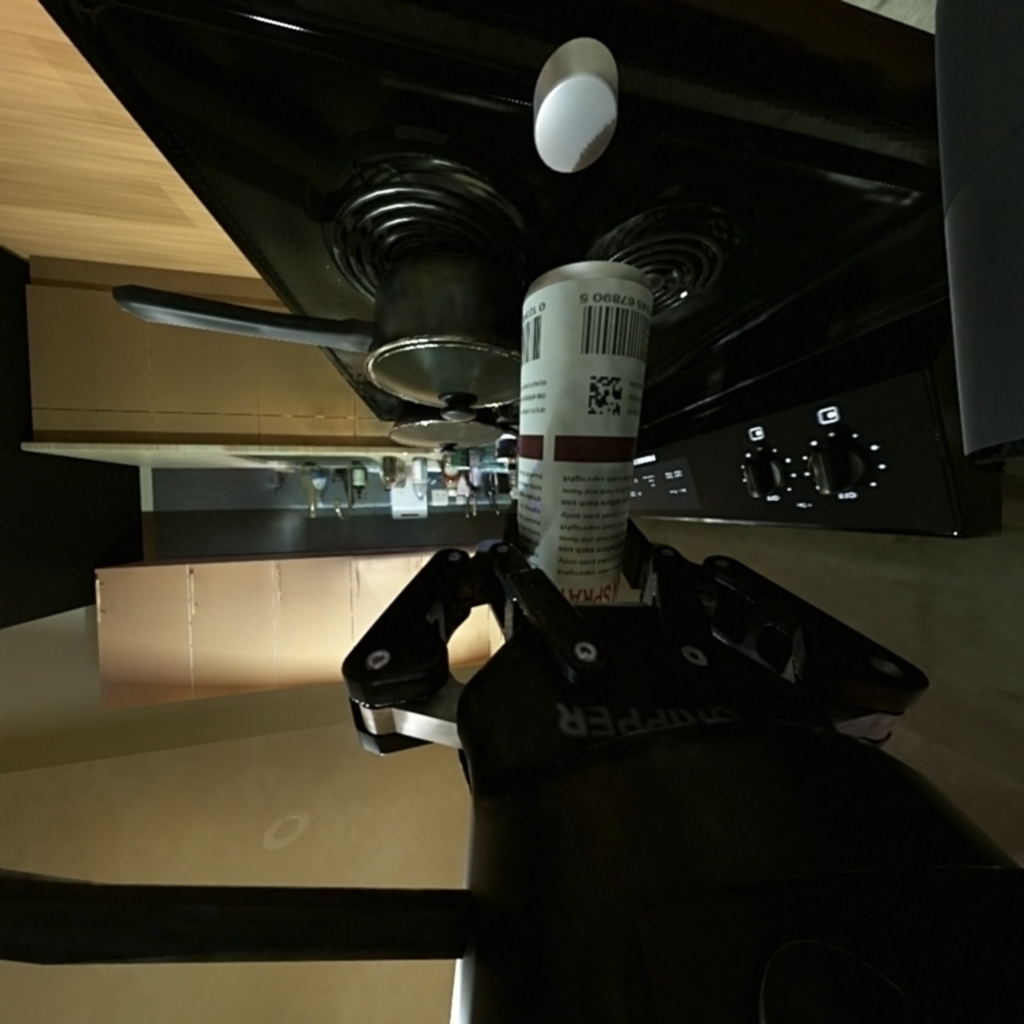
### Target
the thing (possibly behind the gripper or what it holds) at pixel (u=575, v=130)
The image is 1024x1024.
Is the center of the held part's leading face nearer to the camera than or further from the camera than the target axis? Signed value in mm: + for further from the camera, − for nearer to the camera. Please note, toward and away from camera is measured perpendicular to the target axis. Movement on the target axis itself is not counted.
32.1

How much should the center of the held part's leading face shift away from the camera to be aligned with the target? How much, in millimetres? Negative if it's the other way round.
-32.1

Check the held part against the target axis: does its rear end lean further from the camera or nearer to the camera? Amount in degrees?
Further, 12 degrees

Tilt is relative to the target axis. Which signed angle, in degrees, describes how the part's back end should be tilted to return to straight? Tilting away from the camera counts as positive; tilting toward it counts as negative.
-12°

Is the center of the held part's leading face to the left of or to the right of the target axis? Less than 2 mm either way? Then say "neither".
Right

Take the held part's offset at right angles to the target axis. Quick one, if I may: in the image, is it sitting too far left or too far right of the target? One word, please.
right

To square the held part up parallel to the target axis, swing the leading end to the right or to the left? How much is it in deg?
Left, 6 degrees

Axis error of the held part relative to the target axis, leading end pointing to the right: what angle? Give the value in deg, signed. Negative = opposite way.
6

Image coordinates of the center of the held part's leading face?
(586, 292)

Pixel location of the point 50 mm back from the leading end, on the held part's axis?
(577, 416)

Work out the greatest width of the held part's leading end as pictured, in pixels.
125 px

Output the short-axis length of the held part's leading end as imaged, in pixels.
55 px

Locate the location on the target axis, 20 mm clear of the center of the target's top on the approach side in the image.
(576, 194)

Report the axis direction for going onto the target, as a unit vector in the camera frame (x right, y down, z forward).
[-0.02, -1.00, -0.02]

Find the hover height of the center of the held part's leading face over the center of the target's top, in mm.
30.4 mm

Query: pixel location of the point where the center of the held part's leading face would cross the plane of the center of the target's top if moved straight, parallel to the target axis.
(584, 219)
